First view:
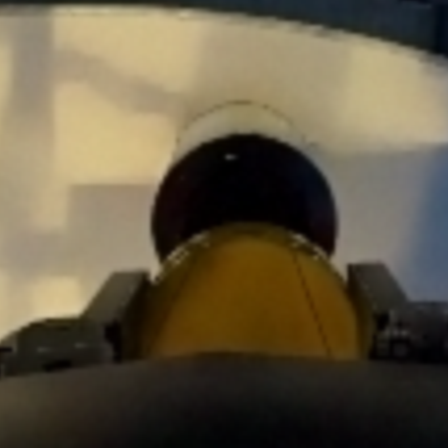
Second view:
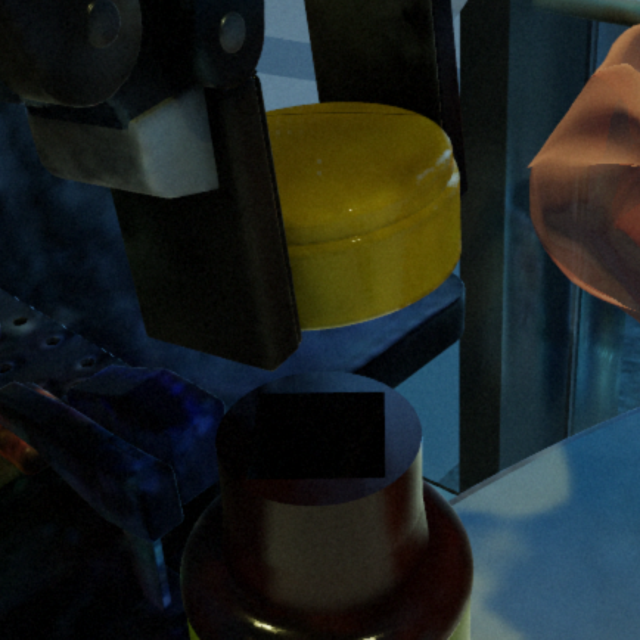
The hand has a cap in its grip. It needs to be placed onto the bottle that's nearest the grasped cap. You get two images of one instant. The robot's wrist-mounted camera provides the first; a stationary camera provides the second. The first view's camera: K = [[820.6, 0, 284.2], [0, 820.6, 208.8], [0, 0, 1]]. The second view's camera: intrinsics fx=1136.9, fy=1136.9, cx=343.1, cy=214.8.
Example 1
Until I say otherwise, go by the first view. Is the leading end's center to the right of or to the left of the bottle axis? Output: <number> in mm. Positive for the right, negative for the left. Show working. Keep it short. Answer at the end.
Leading end at (248, 323), bottle at (247, 257)
Gap along the axis ≈ 34.0 mm
Pushed straight on, it lands at (245, 268)
Its miss has a component of 2.8 px to the left
Scale that way ≈ 4.29 px/mm
Offset = 2.8 / 4.29 = 0.7 mm
So: -0.7

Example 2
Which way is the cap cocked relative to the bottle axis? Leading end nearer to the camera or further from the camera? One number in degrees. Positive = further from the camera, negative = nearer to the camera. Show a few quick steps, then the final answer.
If it were straight, the cap would be seen about 22° from end-on
It's seen about 17° from end-on
Its tail end leans 22 - 17 = 5° nearer to the camera, so its leading end points further from the camera
So: 5

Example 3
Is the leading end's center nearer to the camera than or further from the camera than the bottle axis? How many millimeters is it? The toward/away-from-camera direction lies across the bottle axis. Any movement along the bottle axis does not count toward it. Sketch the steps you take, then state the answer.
The first view: leading end at (248, 323), bottle at (247, 257)
The second view: leading end at (321, 255), bottle at (319, 433)
Let g be the gap along the axis, d the offset away from the first view's camera, and s the offset to the right in the first view
s ≈ -0.7 mm
In the first view it looks 12.7 mm out along the axis: 0.3 g + 0.95 d + 0.01 s = 12.7
In the second view it looks 24.9 mm out along the axis: 0.77 g - 0.36 d + 0.52 s = 24.9
Solving: g = 34.0 mm, d = 2.6 mm
So: 2.6 mm further

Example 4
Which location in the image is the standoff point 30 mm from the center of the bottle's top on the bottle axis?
(250, 302)

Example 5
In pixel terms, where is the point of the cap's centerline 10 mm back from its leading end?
(248, 339)

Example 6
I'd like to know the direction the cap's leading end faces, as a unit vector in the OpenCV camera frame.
[-0.06, -0.16, 0.99]

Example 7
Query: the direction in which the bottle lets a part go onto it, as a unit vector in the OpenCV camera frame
[-0.06, -0.24, 0.97]

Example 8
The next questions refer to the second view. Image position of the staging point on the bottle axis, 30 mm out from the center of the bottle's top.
(309, 272)

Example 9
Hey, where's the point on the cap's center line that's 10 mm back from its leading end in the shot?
(312, 192)

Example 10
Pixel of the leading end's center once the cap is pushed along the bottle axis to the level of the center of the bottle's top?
(331, 441)
